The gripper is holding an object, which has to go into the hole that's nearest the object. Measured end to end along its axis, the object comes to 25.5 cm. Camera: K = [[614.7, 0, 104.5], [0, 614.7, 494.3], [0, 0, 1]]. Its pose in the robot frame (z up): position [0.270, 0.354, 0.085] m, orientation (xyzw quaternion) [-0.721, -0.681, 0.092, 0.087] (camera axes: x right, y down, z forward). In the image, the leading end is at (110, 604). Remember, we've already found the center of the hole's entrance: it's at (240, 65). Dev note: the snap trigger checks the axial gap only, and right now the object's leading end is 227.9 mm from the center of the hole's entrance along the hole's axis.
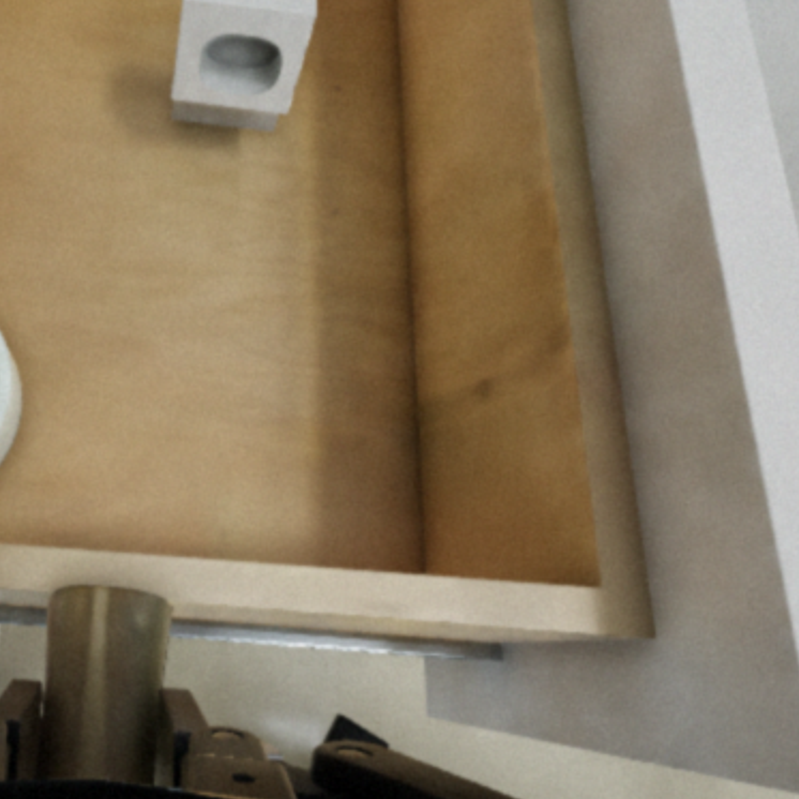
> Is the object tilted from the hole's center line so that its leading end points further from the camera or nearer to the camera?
Further

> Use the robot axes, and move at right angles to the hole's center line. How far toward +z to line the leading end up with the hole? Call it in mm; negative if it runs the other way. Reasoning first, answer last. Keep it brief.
Move to the right ≈ 16.5 mm, along [0.21, 0.98, 0.03]
Move further from the camera ≈ -14.2 mm, along [0.23, -0.02, -0.97]
z: 16.5 × 0.03 + -14.2 × -0.97 = 14.3 mm
=> 14.3

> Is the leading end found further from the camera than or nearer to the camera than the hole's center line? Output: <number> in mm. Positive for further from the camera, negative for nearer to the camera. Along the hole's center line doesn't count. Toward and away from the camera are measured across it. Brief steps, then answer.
Leading end at (110, 604), hole at (240, 65)
Gap along the axis ≈ 227.9 mm
Pushed straight in, it lands at (195, 98)
Its miss has a component of 36.0 px further from the camera
Scale that way ≈ 2.55 px/mm
Offset = 36.0 / 2.55 = 14.1 mm
=> 14.1

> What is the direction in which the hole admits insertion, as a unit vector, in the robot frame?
[-0.95, 0.22, -0.22]

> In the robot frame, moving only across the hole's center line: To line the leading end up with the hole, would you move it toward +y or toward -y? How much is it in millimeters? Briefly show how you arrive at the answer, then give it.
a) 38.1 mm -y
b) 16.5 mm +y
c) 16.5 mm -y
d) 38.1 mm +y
Move to the right ≈ 16.5 mm, along [0.21, 0.98, 0.03]
Move further from the camera ≈ -14.2 mm, along [0.23, -0.02, -0.97]
y: 16.5 × 0.98 + -14.2 × -0.02 = 16.5 mm
=> b

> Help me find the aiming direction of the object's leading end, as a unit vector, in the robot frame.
[-0.89, 0.13, -0.44]

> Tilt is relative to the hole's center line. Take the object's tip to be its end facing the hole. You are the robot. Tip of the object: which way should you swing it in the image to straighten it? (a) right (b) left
a

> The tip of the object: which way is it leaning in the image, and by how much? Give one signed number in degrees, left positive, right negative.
4°
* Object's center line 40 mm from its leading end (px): (95, 762)
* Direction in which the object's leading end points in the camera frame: [0.09, -0.76, 0.65]
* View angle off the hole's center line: 27 deg
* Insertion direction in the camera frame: [0.16, -0.88, 0.45]
